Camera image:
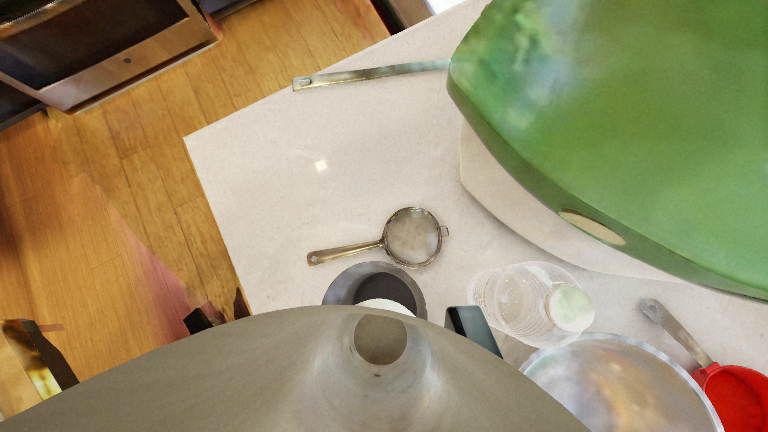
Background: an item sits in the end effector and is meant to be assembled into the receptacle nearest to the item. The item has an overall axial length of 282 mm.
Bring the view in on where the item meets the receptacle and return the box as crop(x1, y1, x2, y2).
crop(310, 202, 540, 432)
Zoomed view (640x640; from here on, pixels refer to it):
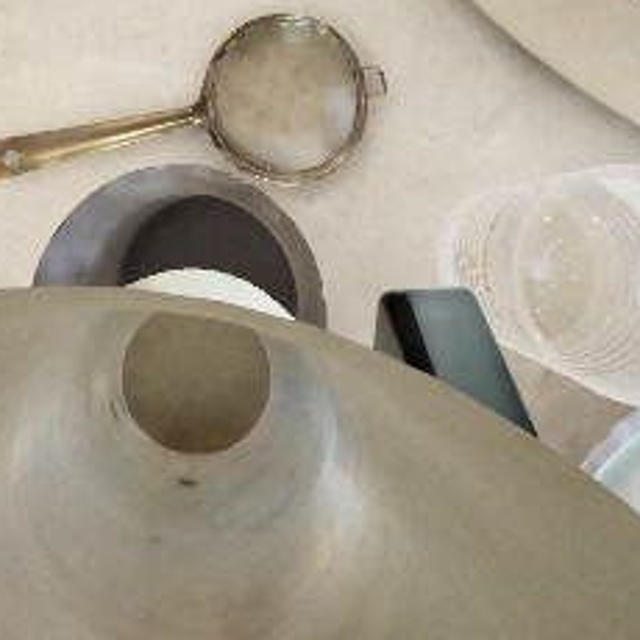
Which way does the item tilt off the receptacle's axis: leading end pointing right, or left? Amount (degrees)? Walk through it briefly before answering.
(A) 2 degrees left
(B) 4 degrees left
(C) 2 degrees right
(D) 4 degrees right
Leading end at (198, 365)
50 mm back along its center line: (198, 376)
If it were straight, that would be at (181, 396)
The difference has a component of 16.5 px right
At about 4.84 px/mm, that's 16.5 / 4.84 = 3.4 mm
Its rear end leans asin(3.4 / 50) = 4° that way, so its leading end points left
Answer: B
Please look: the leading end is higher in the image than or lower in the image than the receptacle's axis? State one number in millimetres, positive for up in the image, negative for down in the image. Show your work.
Leading end at (198, 365), receptacle at (176, 317)
Gap along the axis ≈ 3.8 mm
Pushed straight in, it lands at (199, 363)
Its miss has a component of 45.3 px down in the image
Scale that way ≈ 3.98 px/mm
Offset = 45.3 / 3.98 = 11.4 mm
Answer: -11.4
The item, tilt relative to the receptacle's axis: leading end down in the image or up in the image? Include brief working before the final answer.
Leading end at (198, 365)
50 mm back along its center line: (198, 376)
If it were straight, that would be at (181, 396)
The difference has a component of 20.0 px up in the image
At about 5.12 px/mm, that's 20.0 / 5.12 = 3.9 mm
Its rear end leans asin(3.9 / 50) = 4° that way, so its leading end points down in the image
Answer: down
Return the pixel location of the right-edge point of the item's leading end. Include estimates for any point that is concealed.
(280, 365)
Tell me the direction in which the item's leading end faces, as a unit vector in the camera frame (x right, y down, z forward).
[-0.01, 0.28, 0.96]
